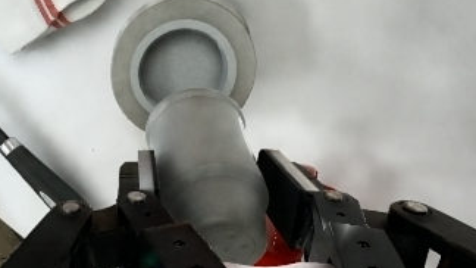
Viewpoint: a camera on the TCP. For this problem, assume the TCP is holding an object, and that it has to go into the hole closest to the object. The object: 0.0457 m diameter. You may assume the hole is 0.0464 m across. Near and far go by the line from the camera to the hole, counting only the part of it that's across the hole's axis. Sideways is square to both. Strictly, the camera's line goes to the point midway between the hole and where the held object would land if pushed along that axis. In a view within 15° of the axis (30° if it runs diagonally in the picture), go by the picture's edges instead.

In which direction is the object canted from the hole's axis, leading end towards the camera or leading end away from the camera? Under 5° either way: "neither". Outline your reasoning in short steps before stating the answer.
If it were straight, the object would be seen about 24° from end-on
It's seen about 34° from end-on
Its tail end leans 34 - 24 = 10° away from the camera, so its leading end points towards the camera
Answer: towards

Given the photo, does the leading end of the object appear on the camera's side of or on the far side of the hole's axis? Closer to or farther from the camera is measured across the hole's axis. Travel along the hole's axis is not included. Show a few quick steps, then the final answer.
Leading end at (194, 130), hole at (182, 73)
Gap along the axis ≈ 29.8 mm
Pushed straight in, it lands at (185, 109)
Its miss has a component of 32.9 px away from the camera
Scale that way ≈ 1.8 px/mm
Offset = 32.9 / 1.8 = 18.3 mm
Answer: far side

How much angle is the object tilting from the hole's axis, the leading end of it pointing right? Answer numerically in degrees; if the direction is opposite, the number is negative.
6
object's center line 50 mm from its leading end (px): (212, 204)
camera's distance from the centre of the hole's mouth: 21.3 cm
